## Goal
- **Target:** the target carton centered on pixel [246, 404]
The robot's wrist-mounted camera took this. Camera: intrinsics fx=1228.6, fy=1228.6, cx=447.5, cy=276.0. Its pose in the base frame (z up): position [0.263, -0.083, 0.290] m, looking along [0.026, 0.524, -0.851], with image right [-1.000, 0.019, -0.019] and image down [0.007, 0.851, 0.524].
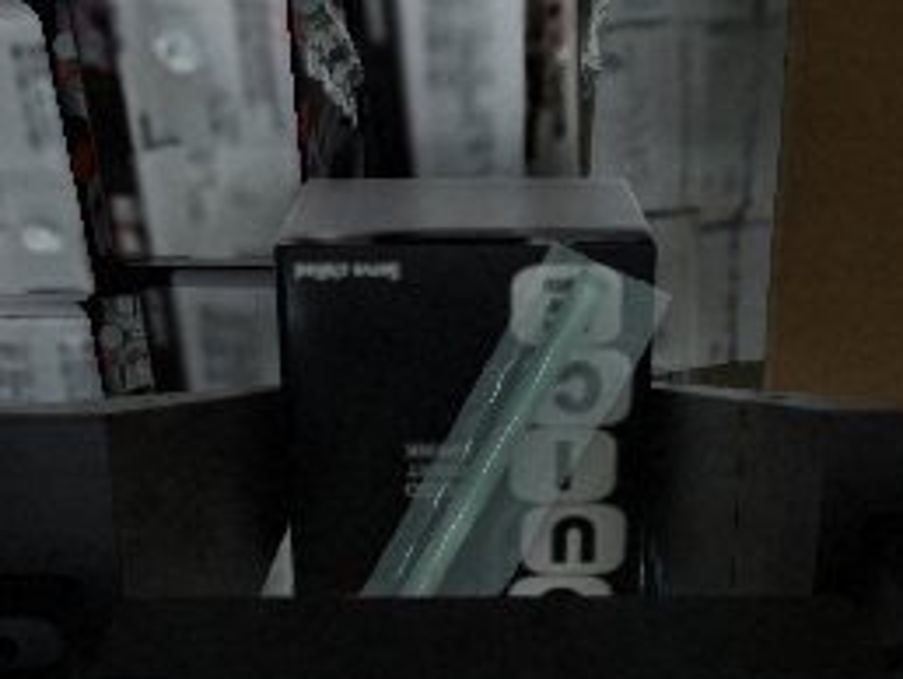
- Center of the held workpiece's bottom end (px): (466, 365)
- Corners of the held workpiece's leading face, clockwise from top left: (306, 176), (626, 175), (612, 535), (323, 535)
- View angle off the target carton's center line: 39°
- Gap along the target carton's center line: 9.6 mm
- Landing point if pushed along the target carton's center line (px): (467, 330)
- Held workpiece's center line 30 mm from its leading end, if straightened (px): (465, 496)
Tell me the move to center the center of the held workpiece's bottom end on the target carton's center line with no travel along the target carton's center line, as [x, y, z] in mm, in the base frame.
[37.4, 14.9, 0.0]
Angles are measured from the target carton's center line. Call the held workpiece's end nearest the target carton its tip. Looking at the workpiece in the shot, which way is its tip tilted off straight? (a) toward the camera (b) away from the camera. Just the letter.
b
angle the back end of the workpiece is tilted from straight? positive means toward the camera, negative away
+12°
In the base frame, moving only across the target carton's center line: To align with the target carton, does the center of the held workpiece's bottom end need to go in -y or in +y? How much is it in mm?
+y, 14.9 mm
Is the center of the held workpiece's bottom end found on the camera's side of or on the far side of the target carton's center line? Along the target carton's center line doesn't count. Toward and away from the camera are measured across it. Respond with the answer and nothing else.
Camera's side
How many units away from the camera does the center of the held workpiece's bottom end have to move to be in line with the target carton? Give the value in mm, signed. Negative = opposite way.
21.2
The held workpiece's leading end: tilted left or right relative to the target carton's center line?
Right
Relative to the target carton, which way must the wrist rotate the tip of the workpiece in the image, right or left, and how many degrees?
Left, 2 degrees
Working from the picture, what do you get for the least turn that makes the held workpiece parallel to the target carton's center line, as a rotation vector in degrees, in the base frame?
[-12, 0, 0]
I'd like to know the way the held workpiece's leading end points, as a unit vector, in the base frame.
[0.00, 0.21, -0.98]
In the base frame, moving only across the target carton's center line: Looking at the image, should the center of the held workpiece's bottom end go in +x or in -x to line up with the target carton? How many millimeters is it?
+x, 37.4 mm
